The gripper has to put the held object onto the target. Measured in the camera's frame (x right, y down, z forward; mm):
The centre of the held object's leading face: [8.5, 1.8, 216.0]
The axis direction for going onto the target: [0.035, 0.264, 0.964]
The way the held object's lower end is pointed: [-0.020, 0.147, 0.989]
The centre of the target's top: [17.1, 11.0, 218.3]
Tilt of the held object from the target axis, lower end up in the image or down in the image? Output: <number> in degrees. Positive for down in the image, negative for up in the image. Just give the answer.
-7
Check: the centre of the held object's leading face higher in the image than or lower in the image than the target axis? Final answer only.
higher
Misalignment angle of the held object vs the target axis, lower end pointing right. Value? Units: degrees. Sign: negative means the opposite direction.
-3
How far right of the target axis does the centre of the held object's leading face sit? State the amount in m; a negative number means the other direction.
-0.0084
